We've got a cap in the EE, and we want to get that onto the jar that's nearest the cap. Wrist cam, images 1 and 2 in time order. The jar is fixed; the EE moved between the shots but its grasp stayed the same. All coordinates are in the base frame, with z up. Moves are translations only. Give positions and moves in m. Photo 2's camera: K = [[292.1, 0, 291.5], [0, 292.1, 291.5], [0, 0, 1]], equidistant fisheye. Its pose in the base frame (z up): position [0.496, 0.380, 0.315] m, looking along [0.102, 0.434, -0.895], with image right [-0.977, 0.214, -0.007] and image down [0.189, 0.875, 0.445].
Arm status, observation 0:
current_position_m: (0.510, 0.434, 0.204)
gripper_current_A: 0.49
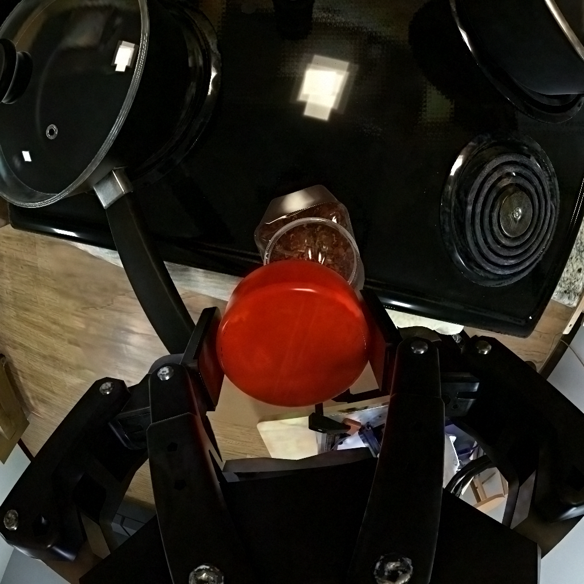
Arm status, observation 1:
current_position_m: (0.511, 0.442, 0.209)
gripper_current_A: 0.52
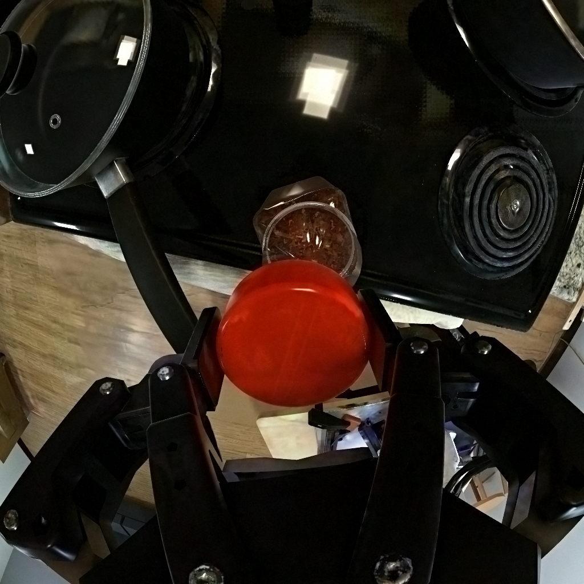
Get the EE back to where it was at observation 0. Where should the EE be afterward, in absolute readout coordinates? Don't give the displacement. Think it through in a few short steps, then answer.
Now at (0.511, 0.442, 0.209)
Move by (-0.001, -0.008, -0.005)
x: 0.511 - 0.001 = 0.510
y: 0.442 - 0.008 = 0.434
z: 0.209 - 0.005 = 0.204
Final answer: (0.510, 0.434, 0.204)
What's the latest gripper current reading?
0.52 A
